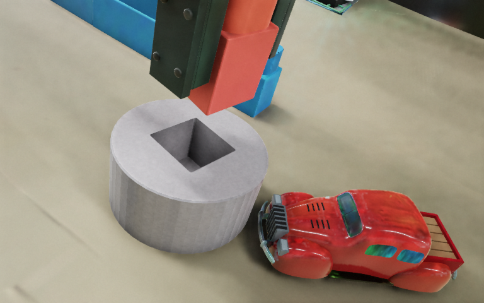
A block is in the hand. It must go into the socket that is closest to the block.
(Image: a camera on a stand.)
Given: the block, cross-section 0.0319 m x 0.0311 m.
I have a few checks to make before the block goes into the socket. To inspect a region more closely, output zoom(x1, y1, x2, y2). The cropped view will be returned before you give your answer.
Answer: zoom(90, 0, 340, 250)
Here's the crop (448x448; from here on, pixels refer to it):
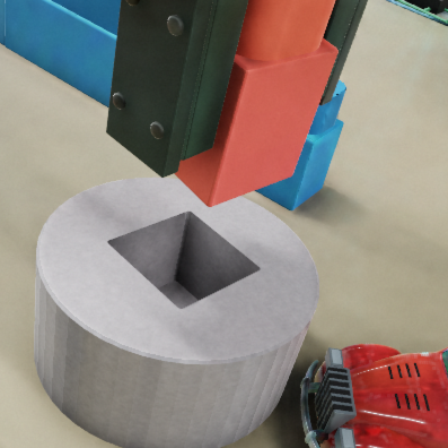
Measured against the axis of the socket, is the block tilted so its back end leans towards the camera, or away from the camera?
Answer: towards
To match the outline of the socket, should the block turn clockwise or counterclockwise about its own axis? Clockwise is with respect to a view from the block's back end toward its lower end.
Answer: counterclockwise
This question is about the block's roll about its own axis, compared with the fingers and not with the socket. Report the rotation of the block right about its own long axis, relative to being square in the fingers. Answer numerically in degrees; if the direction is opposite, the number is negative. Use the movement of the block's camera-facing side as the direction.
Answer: -7
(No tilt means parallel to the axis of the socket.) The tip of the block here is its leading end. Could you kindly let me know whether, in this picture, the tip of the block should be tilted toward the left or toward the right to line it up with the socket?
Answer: The tip should be tilted toward the right.
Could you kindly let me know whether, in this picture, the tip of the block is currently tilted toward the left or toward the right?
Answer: The tip is tilted toward the left.
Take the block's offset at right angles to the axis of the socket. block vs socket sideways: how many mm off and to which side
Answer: 2.5 mm, right
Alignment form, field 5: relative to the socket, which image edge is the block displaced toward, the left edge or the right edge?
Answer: Right edge
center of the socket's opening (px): (185, 255)
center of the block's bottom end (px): (215, 156)
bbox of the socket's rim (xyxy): [105, 210, 261, 309]
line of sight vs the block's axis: 55°
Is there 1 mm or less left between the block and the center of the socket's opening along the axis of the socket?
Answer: no
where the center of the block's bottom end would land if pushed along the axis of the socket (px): (193, 257)
